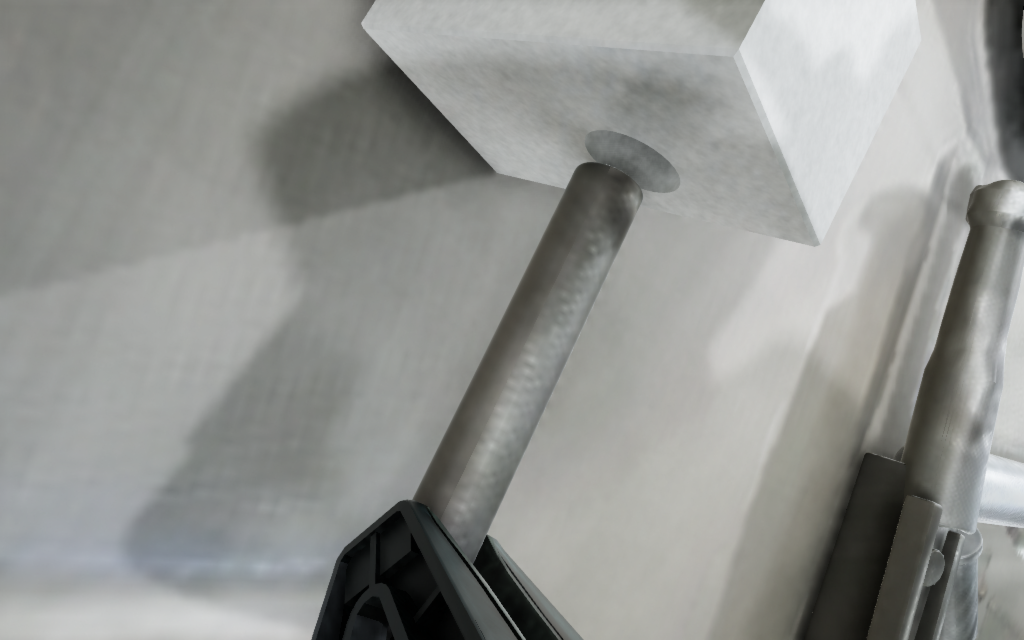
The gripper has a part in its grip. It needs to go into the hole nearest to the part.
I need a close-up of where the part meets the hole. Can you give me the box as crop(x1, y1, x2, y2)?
crop(400, 20, 810, 430)
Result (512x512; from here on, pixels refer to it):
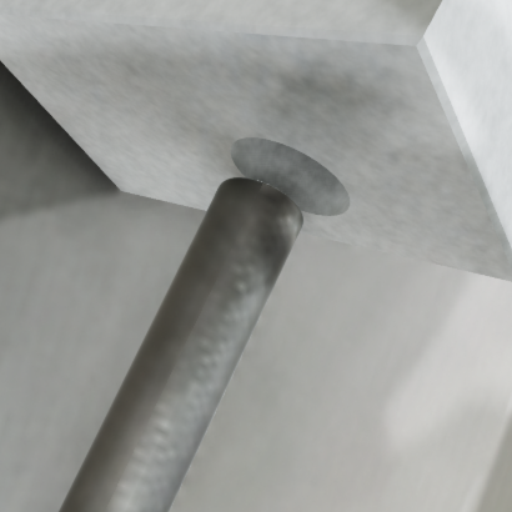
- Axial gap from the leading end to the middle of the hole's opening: 3.1 mm
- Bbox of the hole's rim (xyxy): [230, 137, 349, 215]
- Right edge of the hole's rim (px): (347, 209)

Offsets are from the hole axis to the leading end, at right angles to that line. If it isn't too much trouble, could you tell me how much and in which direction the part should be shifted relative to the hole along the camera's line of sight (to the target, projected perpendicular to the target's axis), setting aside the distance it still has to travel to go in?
2.3 mm toward the camera

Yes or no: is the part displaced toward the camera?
No
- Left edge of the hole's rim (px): (230, 146)
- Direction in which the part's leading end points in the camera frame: [0.43, -0.88, 0.22]

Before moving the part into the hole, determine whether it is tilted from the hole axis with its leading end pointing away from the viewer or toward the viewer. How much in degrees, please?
4° away

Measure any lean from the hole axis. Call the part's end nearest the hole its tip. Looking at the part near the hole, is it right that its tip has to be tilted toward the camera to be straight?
Yes

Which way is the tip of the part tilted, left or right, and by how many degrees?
Left, 3 degrees

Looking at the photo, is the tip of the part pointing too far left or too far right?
It's pointing too far left.
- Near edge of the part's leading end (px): (272, 182)
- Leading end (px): (263, 201)
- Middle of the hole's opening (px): (289, 178)
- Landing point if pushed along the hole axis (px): (275, 179)
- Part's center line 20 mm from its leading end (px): (192, 348)
